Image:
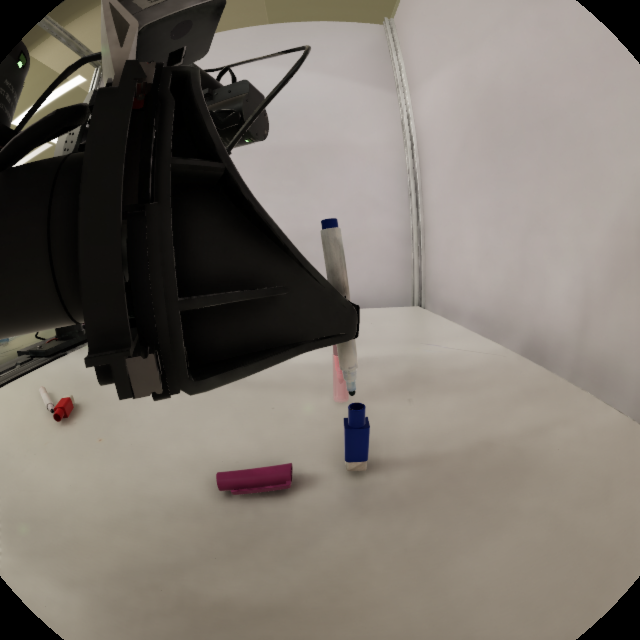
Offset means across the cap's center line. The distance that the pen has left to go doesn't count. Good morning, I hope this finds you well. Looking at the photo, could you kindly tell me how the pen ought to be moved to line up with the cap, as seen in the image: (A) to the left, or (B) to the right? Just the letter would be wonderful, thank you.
B
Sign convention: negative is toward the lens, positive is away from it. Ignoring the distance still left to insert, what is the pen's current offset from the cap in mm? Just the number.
2.3
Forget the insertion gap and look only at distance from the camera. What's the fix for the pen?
Move it toward the camera.
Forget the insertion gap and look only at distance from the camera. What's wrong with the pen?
Too far from the camera.
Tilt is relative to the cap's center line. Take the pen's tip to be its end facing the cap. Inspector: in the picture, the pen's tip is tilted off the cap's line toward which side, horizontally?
Right
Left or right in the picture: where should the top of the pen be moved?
Right
